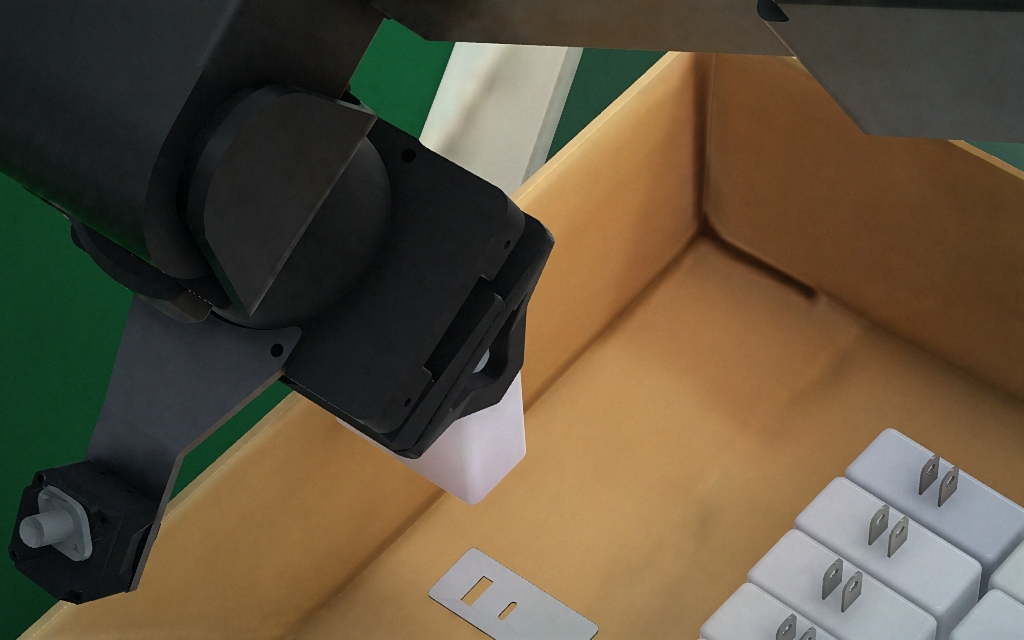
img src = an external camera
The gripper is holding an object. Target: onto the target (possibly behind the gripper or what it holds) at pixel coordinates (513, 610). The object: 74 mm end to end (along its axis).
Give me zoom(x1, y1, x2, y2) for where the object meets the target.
zoom(230, 170, 700, 640)
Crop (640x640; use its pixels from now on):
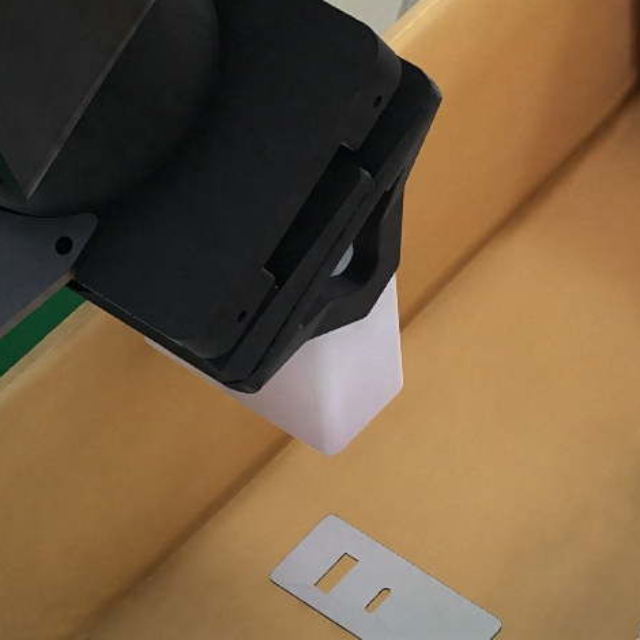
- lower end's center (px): (272, 360)
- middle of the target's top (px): (385, 600)

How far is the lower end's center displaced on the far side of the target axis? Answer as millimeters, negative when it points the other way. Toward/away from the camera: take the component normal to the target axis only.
11
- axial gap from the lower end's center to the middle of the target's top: 77 mm

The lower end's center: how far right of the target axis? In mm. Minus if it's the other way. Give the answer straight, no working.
-20
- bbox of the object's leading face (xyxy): [138, 263, 409, 461]
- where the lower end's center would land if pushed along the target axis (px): (295, 570)
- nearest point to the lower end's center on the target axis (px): (368, 390)
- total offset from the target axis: 22 mm
